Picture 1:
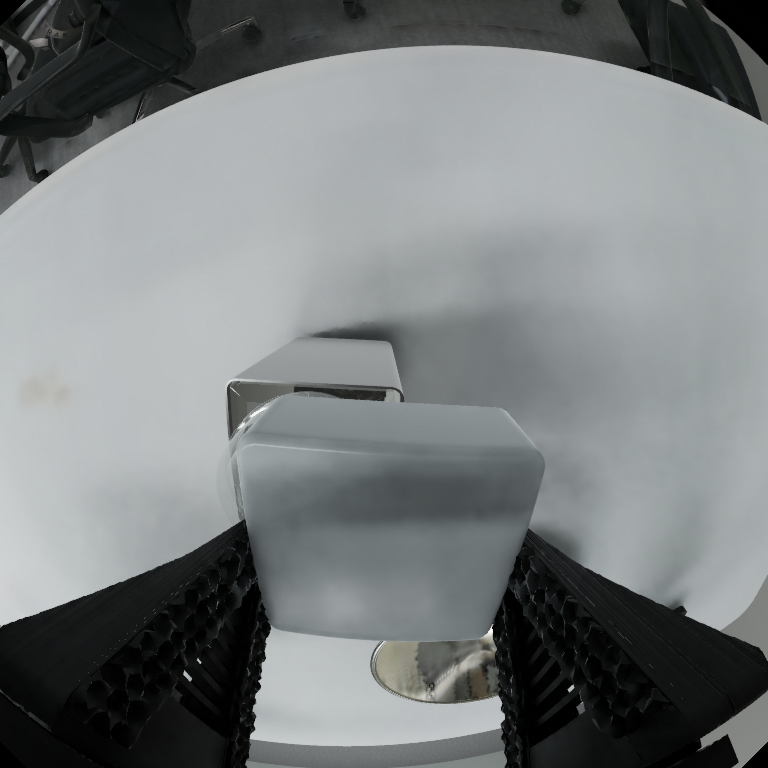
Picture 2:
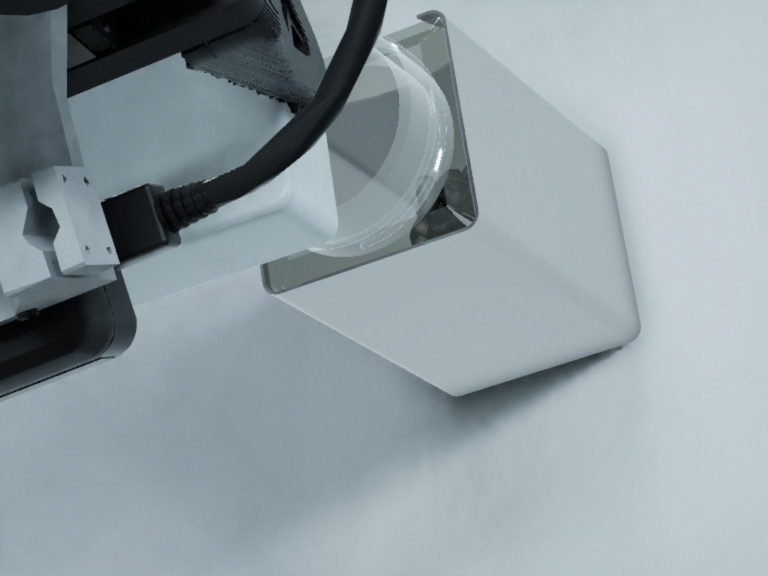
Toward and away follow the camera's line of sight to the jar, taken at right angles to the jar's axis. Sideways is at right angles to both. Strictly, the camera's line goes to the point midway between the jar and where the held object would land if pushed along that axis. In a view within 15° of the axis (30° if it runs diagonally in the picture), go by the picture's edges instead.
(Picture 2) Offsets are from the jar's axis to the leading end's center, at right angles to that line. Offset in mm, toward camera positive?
-14 mm

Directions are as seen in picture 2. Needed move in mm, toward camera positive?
14 mm

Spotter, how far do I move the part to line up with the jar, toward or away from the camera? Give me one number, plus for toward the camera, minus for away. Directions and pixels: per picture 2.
+14 mm

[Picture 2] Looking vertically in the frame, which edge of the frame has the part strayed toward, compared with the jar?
The bottom edge

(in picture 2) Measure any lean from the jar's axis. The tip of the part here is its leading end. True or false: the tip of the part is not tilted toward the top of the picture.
True
